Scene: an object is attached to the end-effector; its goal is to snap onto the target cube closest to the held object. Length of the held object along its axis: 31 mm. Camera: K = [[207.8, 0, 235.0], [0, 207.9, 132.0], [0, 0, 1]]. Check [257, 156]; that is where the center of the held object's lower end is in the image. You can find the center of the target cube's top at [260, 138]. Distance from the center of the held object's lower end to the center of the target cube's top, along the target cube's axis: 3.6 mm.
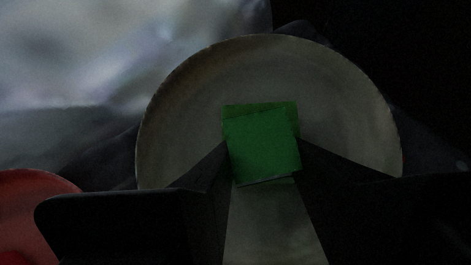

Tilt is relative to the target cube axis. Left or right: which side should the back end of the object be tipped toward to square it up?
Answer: Left
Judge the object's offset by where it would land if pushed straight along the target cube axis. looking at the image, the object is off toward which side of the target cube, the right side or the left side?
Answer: the left side
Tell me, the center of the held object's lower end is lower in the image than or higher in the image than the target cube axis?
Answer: Lower
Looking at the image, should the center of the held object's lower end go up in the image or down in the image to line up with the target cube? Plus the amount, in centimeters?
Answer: 1.22 cm up
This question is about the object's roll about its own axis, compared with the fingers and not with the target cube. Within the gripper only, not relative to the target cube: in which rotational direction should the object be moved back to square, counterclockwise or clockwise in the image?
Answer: Clockwise
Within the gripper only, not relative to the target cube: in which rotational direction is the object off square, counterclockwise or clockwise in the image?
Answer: Counterclockwise
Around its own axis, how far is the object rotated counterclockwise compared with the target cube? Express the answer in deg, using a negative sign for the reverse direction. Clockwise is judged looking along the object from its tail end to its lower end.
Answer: 11
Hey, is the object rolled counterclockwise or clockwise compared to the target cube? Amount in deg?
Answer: 11° counterclockwise
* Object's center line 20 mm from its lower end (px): [259, 148]
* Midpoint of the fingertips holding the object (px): [255, 147]
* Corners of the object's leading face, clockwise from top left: [226, 137], [275, 126], [290, 176], [237, 188]
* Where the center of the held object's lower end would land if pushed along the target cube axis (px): [257, 157]
